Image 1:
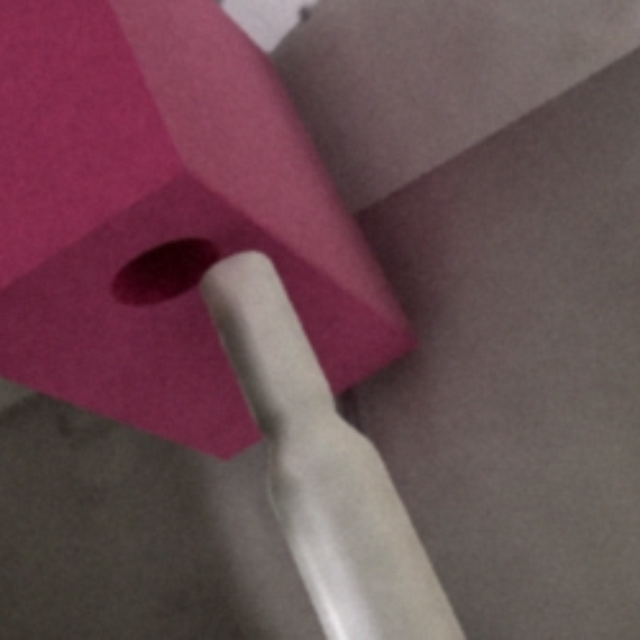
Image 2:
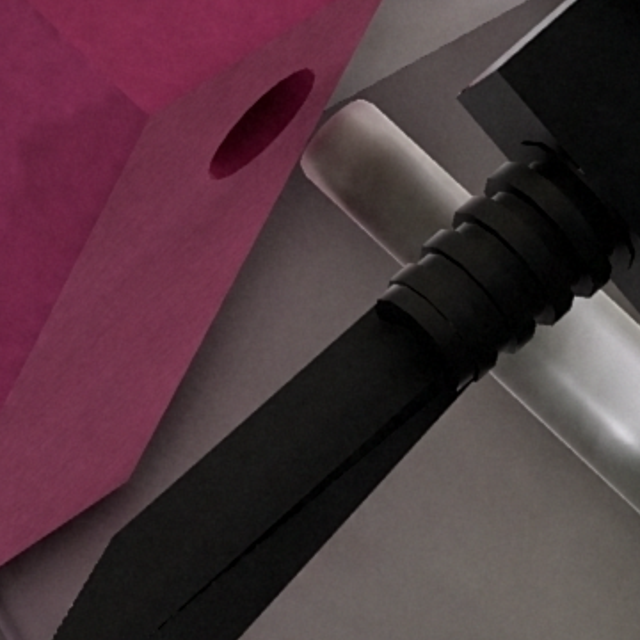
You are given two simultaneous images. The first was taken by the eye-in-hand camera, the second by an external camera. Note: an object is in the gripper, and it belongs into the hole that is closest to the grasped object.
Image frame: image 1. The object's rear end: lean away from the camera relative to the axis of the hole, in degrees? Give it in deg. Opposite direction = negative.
-1
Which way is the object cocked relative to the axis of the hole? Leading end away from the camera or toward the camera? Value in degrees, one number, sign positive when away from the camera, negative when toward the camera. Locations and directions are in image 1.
+1
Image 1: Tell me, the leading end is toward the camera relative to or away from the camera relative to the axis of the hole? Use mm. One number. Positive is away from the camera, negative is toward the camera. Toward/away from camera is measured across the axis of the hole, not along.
-0.2
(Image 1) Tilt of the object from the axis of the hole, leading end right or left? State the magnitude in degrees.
0 degrees
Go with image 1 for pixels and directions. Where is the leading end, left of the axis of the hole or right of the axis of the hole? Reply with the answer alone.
Right
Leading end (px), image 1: [233, 271]
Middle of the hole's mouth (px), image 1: [165, 272]
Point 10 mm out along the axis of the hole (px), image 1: [210, 379]
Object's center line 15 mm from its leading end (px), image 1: [306, 436]
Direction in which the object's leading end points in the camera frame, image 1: [-0.38, -0.76, 0.53]
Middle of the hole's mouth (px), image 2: [261, 124]
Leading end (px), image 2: [330, 131]
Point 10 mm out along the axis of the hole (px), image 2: [373, 229]
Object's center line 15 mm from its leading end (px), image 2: [498, 287]
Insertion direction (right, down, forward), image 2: [-0.70, -0.67, 0.25]
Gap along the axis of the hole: 2.5 mm
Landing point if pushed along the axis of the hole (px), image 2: [303, 106]
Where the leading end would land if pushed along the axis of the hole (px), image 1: [221, 246]
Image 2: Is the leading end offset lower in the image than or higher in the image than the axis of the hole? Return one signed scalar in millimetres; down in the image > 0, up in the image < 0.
-2.6
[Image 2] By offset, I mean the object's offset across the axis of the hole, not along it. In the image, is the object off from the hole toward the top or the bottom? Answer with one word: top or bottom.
top
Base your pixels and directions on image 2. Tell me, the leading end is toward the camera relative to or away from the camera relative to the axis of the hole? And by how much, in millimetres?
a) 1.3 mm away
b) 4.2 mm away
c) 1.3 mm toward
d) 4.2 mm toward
b
